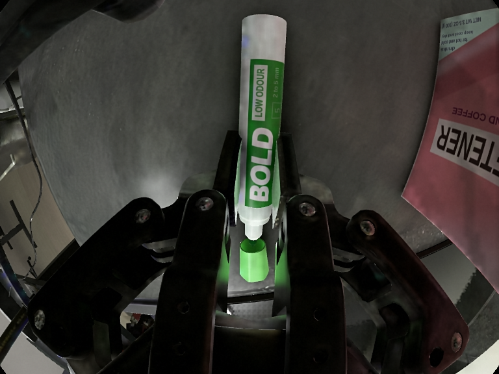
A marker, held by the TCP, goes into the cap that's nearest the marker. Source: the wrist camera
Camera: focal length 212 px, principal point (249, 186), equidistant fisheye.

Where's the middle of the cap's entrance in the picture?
(252, 244)

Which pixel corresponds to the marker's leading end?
(252, 245)

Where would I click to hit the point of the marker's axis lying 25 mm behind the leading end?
(254, 207)

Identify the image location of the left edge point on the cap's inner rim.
(240, 245)

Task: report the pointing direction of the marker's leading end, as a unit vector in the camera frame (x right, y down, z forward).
[-0.04, 0.91, 0.42]

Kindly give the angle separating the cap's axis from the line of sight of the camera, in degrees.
51 deg

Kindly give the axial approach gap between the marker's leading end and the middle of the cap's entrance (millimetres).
2.1 mm

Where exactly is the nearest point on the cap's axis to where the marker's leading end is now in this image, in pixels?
(252, 242)

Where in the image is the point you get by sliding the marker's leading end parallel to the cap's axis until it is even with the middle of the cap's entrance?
(252, 248)

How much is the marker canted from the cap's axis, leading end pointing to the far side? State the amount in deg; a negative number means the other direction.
+1

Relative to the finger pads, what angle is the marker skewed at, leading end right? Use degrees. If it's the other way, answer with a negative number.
0
